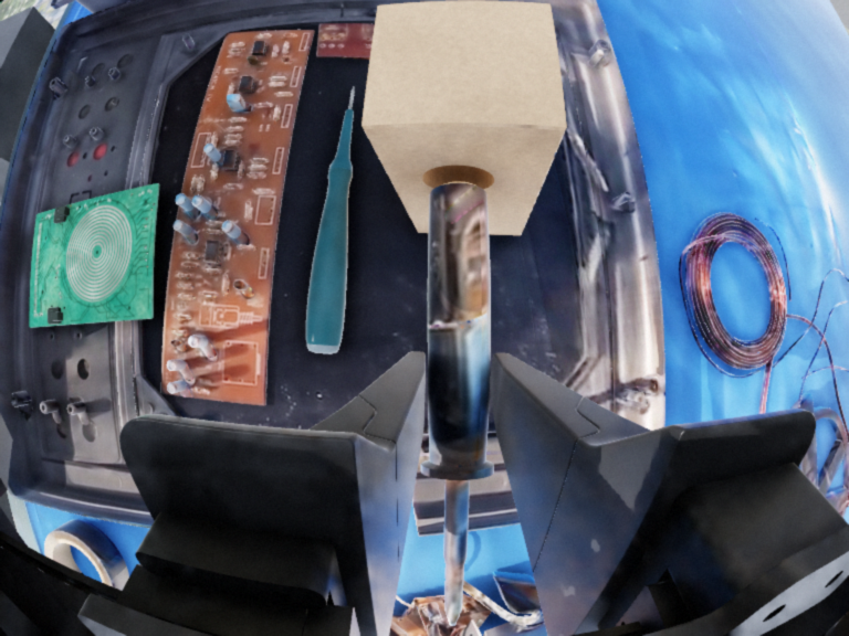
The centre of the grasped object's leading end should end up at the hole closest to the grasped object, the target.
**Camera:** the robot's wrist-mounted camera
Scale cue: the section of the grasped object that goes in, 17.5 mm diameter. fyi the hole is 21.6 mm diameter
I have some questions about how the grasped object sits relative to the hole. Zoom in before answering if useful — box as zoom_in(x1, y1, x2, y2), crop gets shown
zoom_in(250, 100, 590, 440)
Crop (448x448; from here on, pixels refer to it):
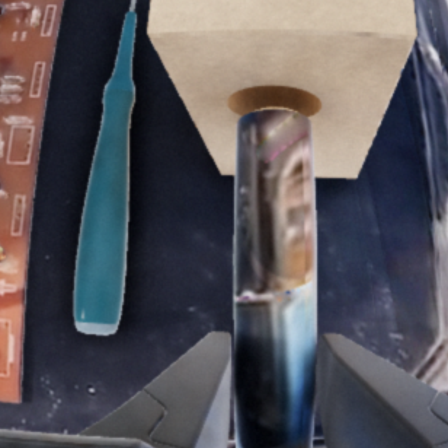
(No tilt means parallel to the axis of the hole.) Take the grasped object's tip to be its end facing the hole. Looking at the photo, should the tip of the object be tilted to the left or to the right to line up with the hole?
To the right.
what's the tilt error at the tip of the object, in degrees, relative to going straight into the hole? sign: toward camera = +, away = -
-6.0°
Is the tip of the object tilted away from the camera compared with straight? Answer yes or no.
yes
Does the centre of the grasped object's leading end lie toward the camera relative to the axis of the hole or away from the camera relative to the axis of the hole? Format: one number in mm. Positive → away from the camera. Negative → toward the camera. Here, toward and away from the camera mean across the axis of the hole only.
0.6
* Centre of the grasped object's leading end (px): (274, 120)
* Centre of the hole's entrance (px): (274, 104)
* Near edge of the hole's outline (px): (274, 85)
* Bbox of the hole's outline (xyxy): [226, 85, 322, 121]
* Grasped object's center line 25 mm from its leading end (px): (275, 226)
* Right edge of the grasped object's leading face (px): (311, 120)
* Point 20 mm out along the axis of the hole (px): (272, 189)
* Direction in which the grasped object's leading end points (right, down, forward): [0.01, -0.99, 0.16]
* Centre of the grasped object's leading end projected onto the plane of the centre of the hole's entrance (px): (274, 105)
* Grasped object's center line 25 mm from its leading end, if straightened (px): (270, 228)
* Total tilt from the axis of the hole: 6.3°
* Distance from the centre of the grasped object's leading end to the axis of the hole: 0.6 mm
